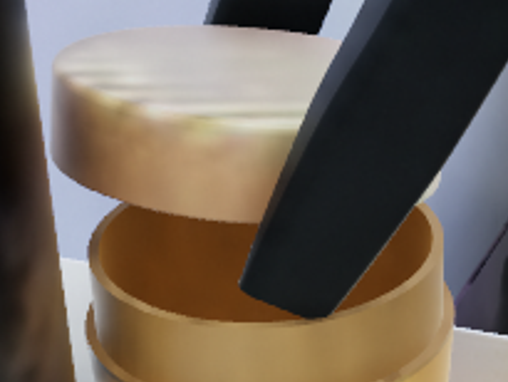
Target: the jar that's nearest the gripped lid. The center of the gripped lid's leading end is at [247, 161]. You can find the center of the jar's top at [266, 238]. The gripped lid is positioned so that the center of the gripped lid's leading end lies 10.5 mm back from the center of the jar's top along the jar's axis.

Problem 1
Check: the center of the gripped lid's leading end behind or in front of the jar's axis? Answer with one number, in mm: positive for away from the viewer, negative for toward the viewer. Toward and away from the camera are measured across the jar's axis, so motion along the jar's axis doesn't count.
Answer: 11.4
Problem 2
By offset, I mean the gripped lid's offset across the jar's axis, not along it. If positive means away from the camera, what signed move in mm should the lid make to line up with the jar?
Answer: -11.4 mm
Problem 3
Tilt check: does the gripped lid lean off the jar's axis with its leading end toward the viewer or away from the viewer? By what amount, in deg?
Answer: 8 degrees toward
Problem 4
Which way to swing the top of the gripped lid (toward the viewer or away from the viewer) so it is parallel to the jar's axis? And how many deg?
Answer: 8 degrees toward
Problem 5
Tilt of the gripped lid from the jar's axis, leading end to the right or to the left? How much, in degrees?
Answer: 7 degrees left
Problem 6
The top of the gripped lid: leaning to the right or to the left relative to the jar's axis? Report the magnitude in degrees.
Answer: 7 degrees right
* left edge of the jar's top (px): [85, 247]
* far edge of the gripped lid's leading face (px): [242, 109]
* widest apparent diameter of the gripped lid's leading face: 389 px
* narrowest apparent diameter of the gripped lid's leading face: 114 px
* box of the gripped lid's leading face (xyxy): [51, 108, 438, 225]
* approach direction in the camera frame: [0.00, 0.85, 0.52]
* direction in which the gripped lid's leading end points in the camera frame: [-0.11, 0.92, 0.39]
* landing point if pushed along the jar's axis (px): [250, 211]
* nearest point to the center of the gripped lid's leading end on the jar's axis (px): [263, 187]
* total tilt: 10 degrees
